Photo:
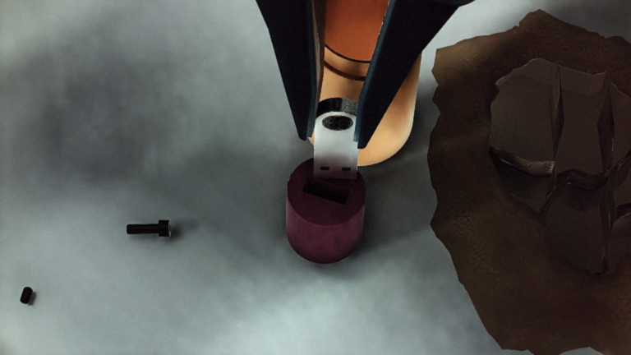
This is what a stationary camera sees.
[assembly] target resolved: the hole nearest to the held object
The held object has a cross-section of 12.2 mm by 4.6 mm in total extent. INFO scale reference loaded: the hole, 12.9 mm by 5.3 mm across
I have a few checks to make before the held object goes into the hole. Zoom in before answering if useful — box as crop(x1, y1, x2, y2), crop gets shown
crop(260, 80, 430, 250)
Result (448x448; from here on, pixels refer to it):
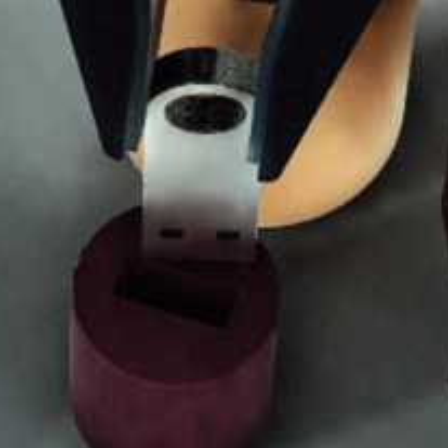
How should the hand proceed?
Roll the held object 18° clockwise, as seen from its tail end. Move the held object 2.1 mm left and 5.2 mm towards the camera. Then guide it straight in.
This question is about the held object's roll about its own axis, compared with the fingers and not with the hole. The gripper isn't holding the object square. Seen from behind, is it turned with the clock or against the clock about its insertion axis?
It's turned against the clock.
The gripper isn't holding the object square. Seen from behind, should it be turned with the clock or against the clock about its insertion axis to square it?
It should be turned with the clock.
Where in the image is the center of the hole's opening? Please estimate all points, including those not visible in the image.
[175, 291]
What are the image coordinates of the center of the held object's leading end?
[198, 242]
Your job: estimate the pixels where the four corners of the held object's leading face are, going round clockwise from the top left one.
[142, 222], [255, 225], [255, 262], [141, 259]
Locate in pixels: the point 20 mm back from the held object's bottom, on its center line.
[202, 154]
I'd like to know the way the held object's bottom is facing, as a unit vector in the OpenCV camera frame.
[-0.01, 0.46, 0.89]
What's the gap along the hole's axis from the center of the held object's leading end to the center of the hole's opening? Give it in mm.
1.7 mm
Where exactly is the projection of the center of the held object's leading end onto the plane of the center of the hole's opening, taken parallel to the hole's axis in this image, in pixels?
[198, 249]
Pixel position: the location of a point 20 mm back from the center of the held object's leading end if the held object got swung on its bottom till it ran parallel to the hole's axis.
[204, 157]
